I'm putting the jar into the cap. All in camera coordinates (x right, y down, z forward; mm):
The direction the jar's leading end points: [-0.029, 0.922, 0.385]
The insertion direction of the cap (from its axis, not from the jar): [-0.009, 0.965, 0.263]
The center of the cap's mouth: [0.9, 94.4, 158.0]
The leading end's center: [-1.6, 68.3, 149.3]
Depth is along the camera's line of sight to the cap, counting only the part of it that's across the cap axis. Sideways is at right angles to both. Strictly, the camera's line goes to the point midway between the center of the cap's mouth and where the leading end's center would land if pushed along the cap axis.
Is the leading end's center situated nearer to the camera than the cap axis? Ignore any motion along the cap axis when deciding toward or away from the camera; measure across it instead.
yes
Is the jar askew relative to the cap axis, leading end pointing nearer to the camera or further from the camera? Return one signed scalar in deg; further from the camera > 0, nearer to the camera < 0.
7.4
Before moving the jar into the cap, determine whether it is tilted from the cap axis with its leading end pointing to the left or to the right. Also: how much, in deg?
left, 1.2 degrees
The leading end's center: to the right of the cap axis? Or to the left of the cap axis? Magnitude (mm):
left, 2.8 mm
